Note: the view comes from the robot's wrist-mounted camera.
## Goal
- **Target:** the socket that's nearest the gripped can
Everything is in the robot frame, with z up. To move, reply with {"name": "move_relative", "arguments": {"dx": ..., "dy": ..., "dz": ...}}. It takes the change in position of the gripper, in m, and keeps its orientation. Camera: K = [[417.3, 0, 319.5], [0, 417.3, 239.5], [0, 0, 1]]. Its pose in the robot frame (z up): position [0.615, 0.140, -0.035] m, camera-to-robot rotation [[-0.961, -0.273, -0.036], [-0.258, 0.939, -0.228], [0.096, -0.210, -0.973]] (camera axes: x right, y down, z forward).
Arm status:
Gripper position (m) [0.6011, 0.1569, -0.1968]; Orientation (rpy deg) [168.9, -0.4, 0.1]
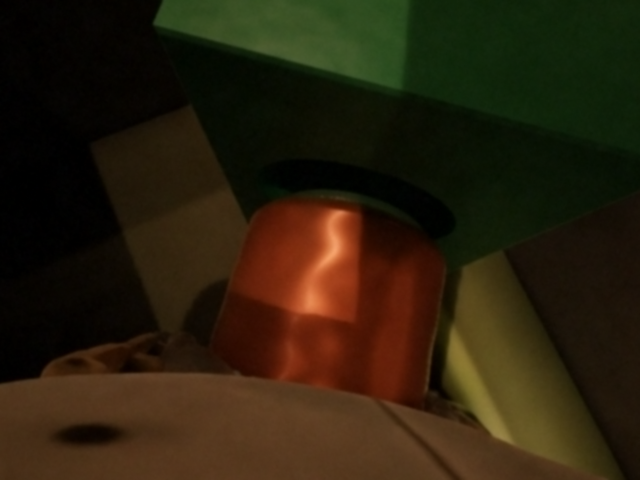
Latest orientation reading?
[168.9, -0.4, 0.1]
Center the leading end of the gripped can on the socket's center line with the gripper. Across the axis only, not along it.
{"name": "move_relative", "arguments": {"dx": 0.0011, "dy": 0.0000, "dz": 0.0029}}
